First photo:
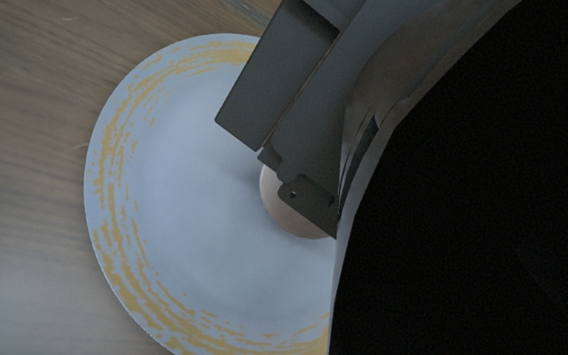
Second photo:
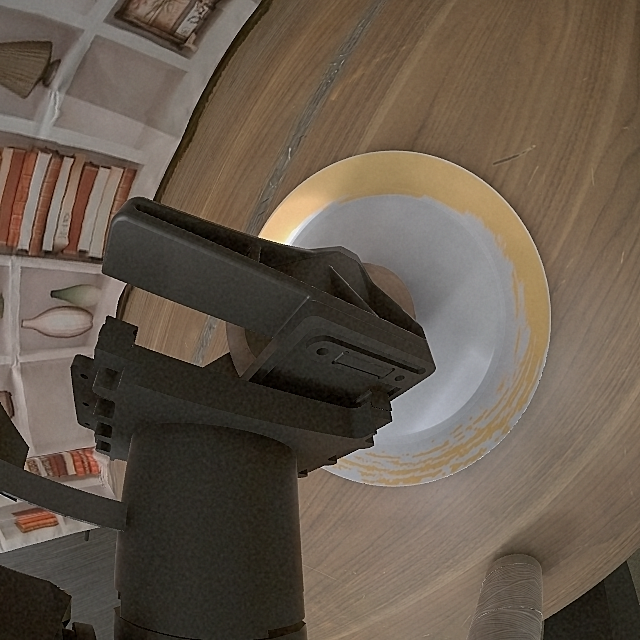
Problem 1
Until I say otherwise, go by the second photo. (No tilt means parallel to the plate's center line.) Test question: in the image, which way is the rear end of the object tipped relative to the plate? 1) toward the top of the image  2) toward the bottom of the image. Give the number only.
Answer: 2

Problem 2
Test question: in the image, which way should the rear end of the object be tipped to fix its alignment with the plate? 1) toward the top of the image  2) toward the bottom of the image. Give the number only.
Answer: 1

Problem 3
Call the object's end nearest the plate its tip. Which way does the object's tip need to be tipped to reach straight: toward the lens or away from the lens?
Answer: Away from the lens, by 11°.

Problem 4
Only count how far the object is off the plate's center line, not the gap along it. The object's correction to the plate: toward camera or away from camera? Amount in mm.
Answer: Away from camera, 11.8 mm.

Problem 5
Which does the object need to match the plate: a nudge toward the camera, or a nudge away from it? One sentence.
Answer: It needs a nudge away from the camera.

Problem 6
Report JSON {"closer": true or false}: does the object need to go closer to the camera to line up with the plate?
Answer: {"closer": false}
